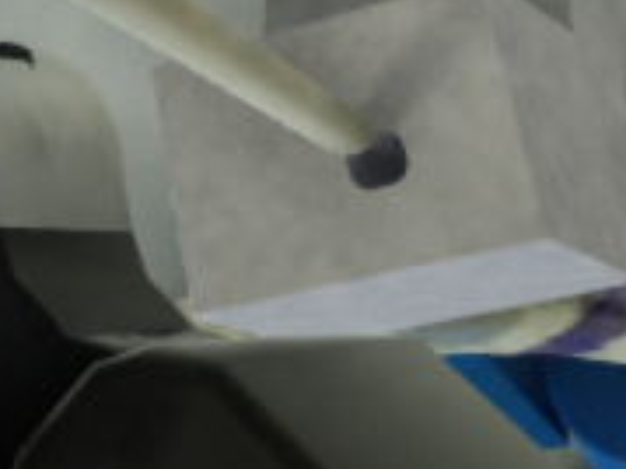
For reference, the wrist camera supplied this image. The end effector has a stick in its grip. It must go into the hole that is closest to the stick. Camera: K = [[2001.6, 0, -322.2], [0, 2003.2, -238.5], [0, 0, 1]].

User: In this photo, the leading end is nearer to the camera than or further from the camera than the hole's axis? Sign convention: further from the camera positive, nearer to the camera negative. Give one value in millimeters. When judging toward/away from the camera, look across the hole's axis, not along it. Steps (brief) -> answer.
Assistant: Leading end at (355, 139), hole at (376, 160)
Gap along the axis ≈ 0.3 mm
Pushed straight in, it lands at (357, 139)
Its miss has a component of 26.4 px further from the camera
Scale that way ≈ 10.19 px/mm
Offset = 26.4 / 10.19 = 2.6 mm
Answer: 2.6
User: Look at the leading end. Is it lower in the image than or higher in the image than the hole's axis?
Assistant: Higher
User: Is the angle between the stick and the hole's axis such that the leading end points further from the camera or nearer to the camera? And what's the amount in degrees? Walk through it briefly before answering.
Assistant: If it were straight, the stick would be seen about 26° from end-on
It's seen about 25° from end-on
Its back end leans 26 - 25 = 1° nearer to the camera, so its leading end points further from the camera
Answer: Further, 1°
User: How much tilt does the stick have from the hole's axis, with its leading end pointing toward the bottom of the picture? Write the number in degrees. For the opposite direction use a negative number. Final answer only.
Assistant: 3
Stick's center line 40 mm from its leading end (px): (169, 22)
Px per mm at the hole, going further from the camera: 10.3
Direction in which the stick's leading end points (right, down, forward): [0.62, 0.37, 0.70]
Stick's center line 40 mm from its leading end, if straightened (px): (150, 43)
